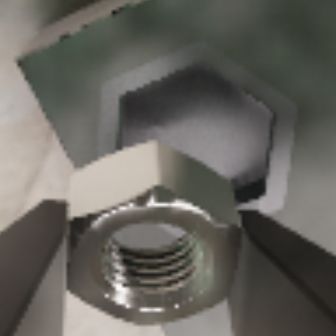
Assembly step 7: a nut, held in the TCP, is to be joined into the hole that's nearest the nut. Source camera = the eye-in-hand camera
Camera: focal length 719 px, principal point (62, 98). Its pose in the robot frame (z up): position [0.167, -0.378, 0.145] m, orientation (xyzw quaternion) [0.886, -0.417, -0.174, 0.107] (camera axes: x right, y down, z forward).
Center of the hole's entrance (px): (192, 146)
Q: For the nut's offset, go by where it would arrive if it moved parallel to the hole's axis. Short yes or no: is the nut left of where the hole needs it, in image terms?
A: Yes
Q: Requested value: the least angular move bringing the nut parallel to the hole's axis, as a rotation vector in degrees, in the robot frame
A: [-14, 3, 0]
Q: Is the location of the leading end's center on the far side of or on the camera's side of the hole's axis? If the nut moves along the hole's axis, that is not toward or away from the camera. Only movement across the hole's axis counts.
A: Far side
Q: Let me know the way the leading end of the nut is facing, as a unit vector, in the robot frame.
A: [0.06, 0.25, -0.97]
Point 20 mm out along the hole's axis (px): (185, 197)
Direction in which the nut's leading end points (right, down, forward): [0.05, -0.52, 0.85]
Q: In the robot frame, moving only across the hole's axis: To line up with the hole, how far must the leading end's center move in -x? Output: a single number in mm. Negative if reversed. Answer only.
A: -3.9
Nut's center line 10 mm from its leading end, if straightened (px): (139, 242)
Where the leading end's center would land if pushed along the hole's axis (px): (161, 147)
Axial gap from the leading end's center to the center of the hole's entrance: 23.5 mm
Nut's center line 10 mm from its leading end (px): (150, 254)
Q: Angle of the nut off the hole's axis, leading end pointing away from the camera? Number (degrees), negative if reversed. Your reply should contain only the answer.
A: -10
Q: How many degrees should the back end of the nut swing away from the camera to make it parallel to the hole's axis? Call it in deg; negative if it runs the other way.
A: -10
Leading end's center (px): (147, 208)
